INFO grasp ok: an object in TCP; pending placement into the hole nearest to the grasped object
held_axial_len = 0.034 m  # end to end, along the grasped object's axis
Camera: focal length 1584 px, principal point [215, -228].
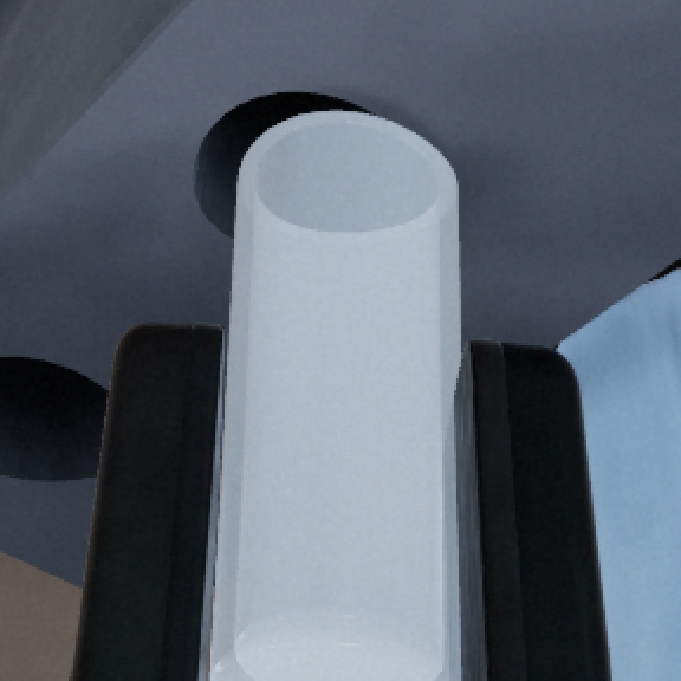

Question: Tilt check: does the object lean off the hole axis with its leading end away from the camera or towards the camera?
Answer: towards
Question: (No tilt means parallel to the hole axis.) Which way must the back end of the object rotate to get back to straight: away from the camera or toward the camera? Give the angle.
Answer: Toward the camera, 7°
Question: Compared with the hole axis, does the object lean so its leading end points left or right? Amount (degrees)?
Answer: left, 1 deg
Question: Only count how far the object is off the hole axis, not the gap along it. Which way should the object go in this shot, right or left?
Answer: It should go left.
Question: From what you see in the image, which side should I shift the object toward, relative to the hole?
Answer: The left
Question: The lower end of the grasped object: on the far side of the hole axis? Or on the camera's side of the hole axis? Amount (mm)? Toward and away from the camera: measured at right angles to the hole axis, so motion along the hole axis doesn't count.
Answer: camera's side, 3 mm
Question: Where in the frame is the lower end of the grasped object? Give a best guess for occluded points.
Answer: [344, 179]
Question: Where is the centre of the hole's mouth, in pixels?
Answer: [308, 180]
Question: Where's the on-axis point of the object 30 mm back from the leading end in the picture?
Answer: [337, 617]
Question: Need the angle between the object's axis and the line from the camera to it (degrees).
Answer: 55 deg
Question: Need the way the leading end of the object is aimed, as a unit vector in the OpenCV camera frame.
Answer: [0.08, -0.64, 0.76]
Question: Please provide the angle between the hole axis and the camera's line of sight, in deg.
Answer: 48 deg
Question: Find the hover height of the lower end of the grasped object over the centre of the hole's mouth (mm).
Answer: 2 mm
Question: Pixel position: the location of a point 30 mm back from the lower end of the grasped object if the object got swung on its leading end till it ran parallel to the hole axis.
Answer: [327, 586]
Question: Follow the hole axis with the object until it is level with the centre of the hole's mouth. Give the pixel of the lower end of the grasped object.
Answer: [345, 159]
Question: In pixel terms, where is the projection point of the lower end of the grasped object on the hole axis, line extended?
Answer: [307, 201]
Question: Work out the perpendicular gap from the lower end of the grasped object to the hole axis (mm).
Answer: 4 mm
